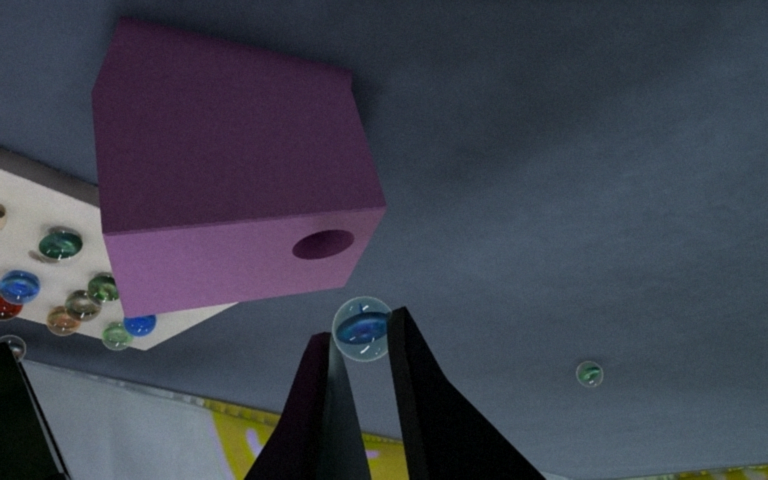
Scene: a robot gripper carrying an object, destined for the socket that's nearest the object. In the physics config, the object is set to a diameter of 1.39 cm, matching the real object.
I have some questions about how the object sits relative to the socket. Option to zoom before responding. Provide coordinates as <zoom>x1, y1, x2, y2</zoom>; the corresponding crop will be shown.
<zoom>240, 200, 440, 400</zoom>
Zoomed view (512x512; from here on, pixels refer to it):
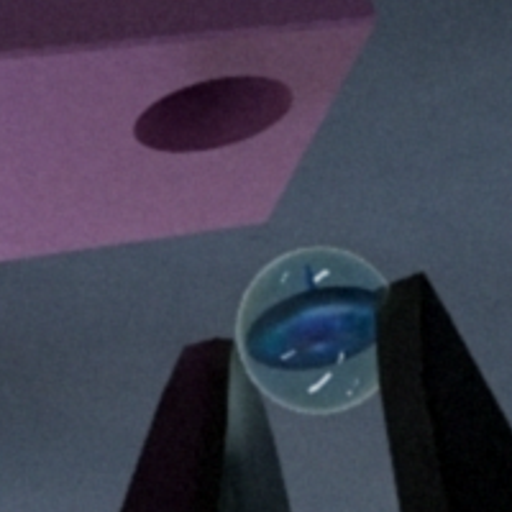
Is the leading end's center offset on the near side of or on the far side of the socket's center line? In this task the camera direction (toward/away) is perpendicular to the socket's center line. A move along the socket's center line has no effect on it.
Far side
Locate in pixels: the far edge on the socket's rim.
[223, 146]
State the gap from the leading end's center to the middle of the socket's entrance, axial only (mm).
14.5 mm
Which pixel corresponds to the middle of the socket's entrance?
[214, 115]
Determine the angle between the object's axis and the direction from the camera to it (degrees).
56°
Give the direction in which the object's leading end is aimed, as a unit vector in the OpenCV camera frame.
[-0.24, -0.74, 0.63]
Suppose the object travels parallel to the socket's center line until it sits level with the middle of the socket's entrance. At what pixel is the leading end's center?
[263, 117]
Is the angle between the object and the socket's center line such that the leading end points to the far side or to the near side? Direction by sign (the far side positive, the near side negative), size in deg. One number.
+16
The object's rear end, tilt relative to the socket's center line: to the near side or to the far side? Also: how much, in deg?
Near side, 16°
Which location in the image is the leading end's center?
[302, 263]
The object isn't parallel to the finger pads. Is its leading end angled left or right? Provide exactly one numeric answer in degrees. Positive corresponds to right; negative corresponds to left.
-5
